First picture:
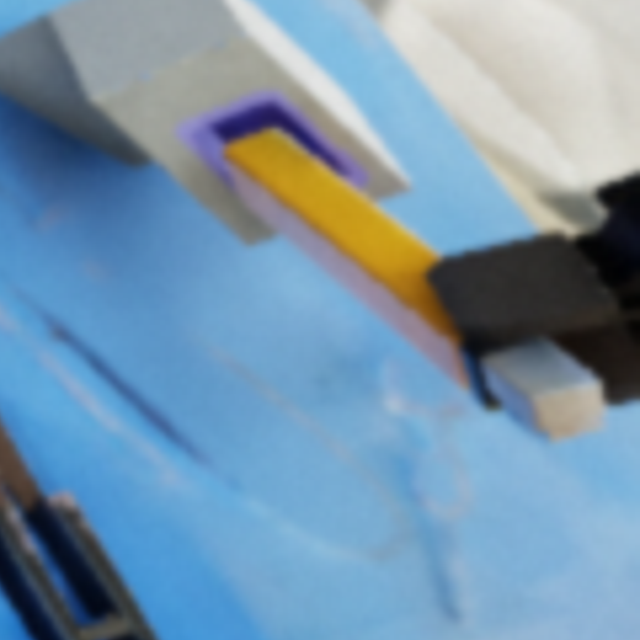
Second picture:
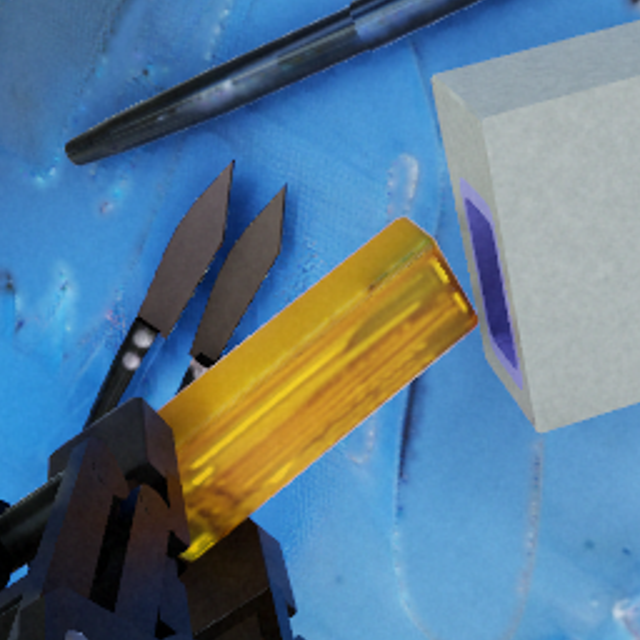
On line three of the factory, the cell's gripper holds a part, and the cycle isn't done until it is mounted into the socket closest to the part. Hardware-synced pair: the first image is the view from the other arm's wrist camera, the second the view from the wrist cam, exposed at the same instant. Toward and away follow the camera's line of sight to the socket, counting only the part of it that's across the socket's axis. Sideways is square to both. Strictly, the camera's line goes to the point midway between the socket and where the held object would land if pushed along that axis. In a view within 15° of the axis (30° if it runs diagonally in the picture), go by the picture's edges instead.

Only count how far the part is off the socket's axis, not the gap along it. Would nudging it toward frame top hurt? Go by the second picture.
Yes
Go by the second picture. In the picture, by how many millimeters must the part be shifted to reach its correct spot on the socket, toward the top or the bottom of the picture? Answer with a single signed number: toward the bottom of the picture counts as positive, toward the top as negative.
+5 mm
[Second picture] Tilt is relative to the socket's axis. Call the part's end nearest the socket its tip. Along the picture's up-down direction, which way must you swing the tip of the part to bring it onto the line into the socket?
Downward
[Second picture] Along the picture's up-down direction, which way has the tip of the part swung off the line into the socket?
Upward
